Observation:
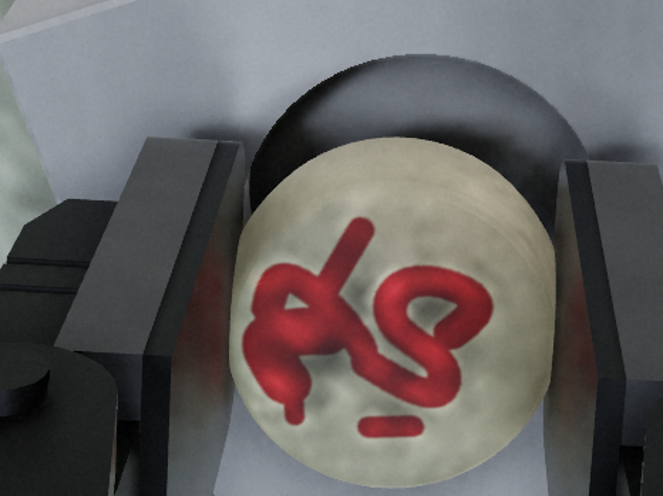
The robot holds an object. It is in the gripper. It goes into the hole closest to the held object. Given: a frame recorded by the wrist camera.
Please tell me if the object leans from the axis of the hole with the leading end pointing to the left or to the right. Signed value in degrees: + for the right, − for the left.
0
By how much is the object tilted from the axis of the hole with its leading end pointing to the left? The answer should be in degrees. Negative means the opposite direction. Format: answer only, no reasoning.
0
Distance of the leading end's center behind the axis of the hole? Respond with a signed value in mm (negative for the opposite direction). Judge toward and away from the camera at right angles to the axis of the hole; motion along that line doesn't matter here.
4.3
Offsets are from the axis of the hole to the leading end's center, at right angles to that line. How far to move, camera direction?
4.3 mm toward the camera.
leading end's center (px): (396, 278)
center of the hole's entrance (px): (422, 225)
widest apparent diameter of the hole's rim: 363 px
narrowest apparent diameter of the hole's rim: 334 px
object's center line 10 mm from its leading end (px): (392, 339)
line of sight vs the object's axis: 25 deg
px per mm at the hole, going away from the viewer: 12.3
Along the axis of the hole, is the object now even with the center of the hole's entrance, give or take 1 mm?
yes
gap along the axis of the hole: 0.2 mm
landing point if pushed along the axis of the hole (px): (396, 277)
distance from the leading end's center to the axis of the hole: 4.7 mm
